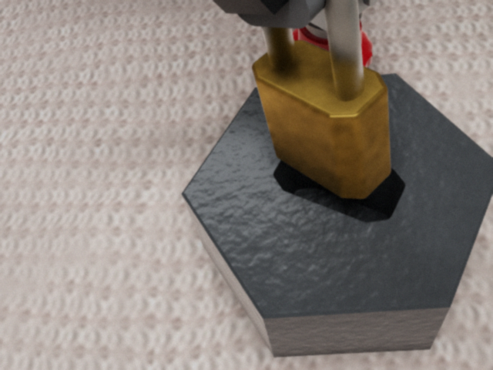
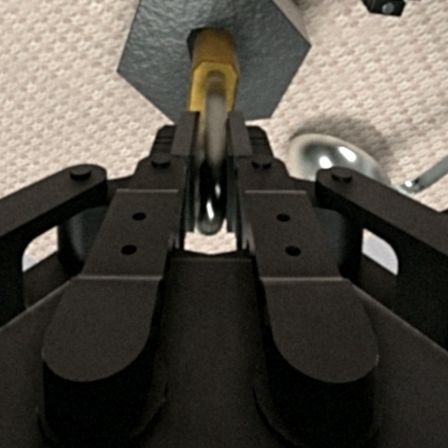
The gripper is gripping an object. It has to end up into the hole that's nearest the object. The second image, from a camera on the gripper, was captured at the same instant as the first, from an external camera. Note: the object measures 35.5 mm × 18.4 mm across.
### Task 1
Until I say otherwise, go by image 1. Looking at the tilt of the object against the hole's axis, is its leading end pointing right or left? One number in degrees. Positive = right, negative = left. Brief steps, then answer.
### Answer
Leading end at (329, 158)
30 mm back along its center line: (316, 79)
If it were straight, that would be at (329, 85)
The difference has a component of 13.2 px left
At about 4.1 px/mm, that's 13.2 / 4.1 = 3.2 mm
Its tail end leans asin(3.2 / 30) = 6° that way, so its leading end points right
Final answer: 6
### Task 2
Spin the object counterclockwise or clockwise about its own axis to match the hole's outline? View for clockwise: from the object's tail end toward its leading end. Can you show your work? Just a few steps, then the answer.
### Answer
Across its leading end, its midline runs from (307, 178) to (350, 139)
Matched to the hole, that would run from (315, 181) to (342, 136)
So it's rolled about 17° clockwise
Final answer: counterclockwise
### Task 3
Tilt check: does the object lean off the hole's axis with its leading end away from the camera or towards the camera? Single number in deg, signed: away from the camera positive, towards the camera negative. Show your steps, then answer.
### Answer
Leading end at (329, 158)
30 mm back along its center line: (316, 79)
If it were straight, that would be at (329, 85)
The difference has a component of 8.0 px away from the camera
At about 2.98 px/mm, that's 8.0 / 2.98 = 2.7 mm
Its tail end leans asin(2.7 / 30) = 5° that way, so its leading end points towards the camera
Final answer: -5
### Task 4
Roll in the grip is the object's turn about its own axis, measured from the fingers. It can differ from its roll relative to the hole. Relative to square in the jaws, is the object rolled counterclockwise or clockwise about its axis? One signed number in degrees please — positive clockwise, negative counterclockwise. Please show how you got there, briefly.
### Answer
Across its leading end, its midline runs from (307, 178) to (350, 139)
Square in the fingers, that would run from (310, 180) to (347, 137)
So it's rolled about 7° clockwise
Final answer: 7
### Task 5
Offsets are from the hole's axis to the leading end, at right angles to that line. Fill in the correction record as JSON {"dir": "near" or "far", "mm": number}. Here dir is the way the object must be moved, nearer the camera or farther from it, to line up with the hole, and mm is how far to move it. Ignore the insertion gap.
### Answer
{"dir": "near", "mm": 1.8}
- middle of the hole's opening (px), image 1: (337, 179)
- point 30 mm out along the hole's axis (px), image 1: (338, 113)
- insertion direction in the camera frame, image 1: [0.13, 0.55, 0.83]
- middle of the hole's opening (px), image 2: (212, 60)
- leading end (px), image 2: (212, 64)
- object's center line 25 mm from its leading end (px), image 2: (212, 93)
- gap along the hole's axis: 8.1 mm
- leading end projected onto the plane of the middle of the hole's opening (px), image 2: (212, 54)
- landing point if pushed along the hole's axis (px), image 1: (329, 174)
